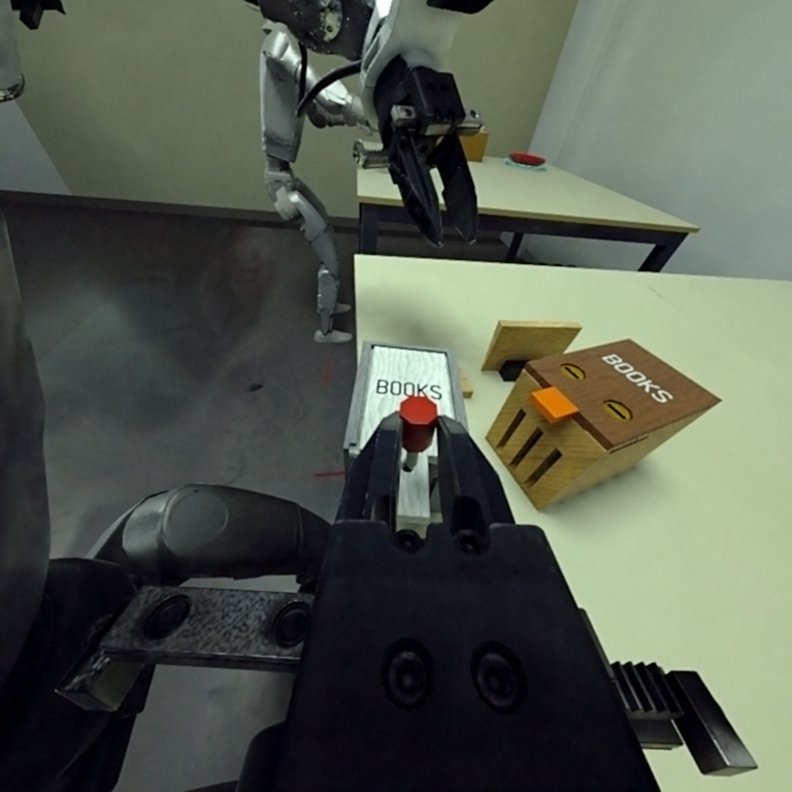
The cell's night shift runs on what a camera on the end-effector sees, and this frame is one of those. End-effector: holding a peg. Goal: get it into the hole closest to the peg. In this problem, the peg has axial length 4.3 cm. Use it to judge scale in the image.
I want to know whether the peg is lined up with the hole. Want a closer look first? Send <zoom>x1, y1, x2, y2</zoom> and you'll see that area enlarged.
<zoom>360, 410, 470, 520</zoom>
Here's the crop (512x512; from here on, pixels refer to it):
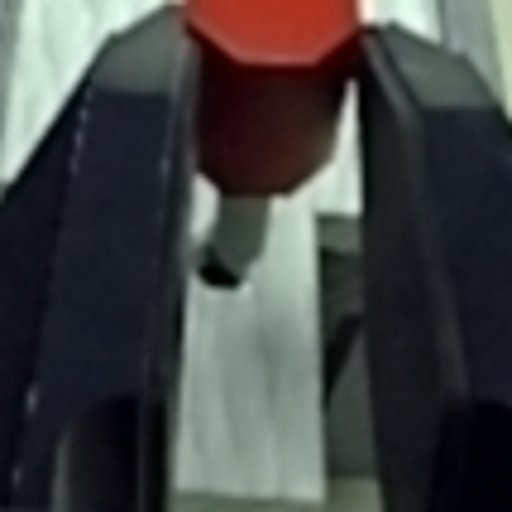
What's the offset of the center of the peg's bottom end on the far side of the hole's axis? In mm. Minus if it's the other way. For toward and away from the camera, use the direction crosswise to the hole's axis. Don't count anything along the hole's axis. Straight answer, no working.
-6.8
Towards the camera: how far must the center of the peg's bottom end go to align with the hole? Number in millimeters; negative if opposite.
-6.8
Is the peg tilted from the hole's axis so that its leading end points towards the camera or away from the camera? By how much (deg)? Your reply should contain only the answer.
0°
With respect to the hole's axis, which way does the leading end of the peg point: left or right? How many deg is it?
right, 4°
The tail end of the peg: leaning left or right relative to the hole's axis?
left
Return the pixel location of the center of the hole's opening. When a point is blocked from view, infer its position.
(224, 259)
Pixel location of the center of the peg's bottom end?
(236, 259)
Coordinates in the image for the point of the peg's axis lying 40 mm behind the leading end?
(270, 15)
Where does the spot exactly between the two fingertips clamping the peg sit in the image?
(261, 61)
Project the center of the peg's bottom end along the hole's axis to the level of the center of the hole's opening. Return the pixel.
(221, 313)
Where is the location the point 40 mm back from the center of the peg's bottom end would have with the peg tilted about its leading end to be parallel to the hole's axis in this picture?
(300, 23)
